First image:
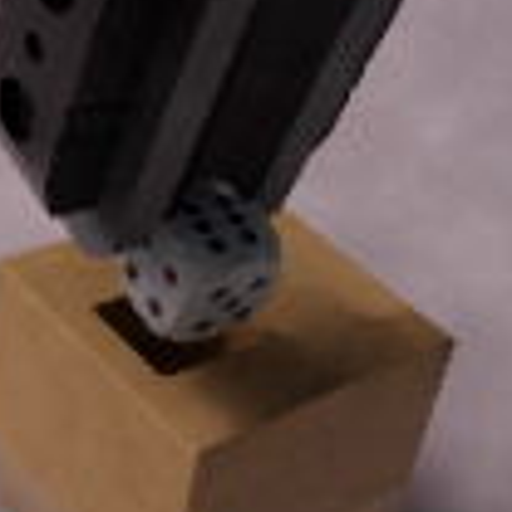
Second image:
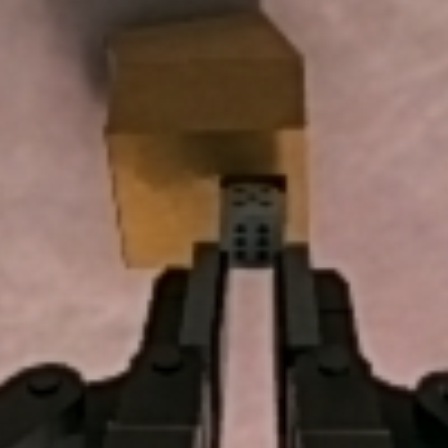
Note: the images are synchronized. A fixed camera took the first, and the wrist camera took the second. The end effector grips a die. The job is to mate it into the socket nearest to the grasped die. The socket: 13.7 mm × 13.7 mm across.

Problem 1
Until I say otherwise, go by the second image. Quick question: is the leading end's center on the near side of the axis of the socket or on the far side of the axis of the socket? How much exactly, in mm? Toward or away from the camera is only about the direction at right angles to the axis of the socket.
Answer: 0 mm
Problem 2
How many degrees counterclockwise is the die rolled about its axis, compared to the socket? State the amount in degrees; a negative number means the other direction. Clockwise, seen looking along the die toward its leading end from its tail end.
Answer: -3
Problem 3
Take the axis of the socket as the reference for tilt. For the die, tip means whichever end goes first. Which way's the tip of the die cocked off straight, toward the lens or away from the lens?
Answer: Away
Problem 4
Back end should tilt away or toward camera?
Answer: away
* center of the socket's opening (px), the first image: [178, 323]
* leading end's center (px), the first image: [182, 297]
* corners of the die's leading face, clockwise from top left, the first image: [104, 268], [200, 244], [257, 325], [162, 355]
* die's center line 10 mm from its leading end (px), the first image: [212, 238]
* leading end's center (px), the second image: [252, 211]
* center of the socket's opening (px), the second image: [253, 199]
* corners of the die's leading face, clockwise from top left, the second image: [221, 182], [285, 184], [283, 240], [220, 239]
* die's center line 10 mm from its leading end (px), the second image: [251, 236]
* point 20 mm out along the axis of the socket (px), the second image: [252, 271]
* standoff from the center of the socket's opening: 3 mm
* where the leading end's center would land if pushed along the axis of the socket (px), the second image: [252, 200]
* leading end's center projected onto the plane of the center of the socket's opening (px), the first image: [177, 322]
